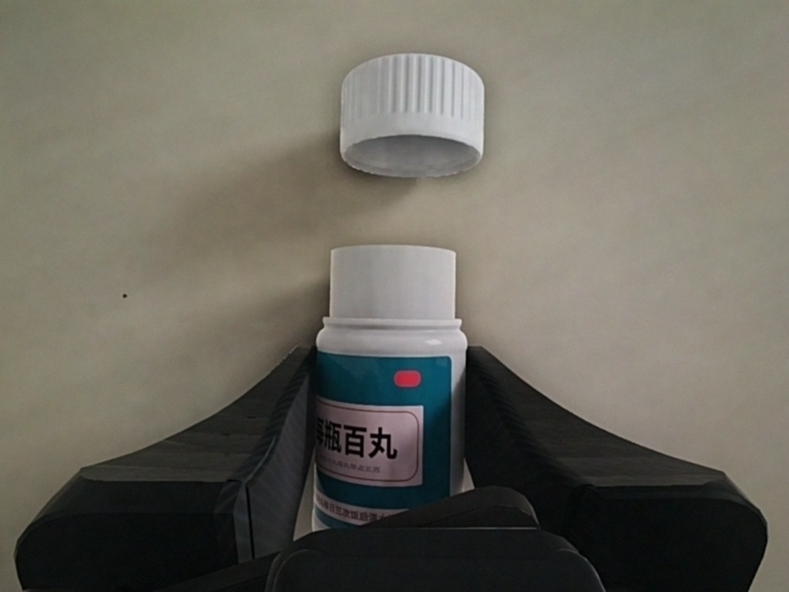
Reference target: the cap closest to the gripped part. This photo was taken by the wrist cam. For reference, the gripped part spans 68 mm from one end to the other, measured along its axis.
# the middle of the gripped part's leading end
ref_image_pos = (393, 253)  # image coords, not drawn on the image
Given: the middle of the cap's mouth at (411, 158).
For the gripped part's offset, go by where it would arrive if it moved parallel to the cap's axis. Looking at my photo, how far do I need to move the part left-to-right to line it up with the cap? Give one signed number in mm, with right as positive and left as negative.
+4 mm
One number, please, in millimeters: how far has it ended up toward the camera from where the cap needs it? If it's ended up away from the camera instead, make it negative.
+2 mm
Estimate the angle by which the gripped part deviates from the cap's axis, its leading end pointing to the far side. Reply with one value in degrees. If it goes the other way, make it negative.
1
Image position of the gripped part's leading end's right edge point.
(455, 254)
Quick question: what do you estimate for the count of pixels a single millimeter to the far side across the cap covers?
1.2
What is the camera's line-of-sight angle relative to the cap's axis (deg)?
73 degrees
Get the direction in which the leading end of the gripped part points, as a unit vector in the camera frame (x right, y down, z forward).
[0.02, -1.00, 0.03]
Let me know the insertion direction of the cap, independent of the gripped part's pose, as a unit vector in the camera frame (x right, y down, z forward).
[0.02, -1.00, 0.02]
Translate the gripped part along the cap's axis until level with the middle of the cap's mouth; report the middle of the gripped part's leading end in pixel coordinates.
(395, 156)
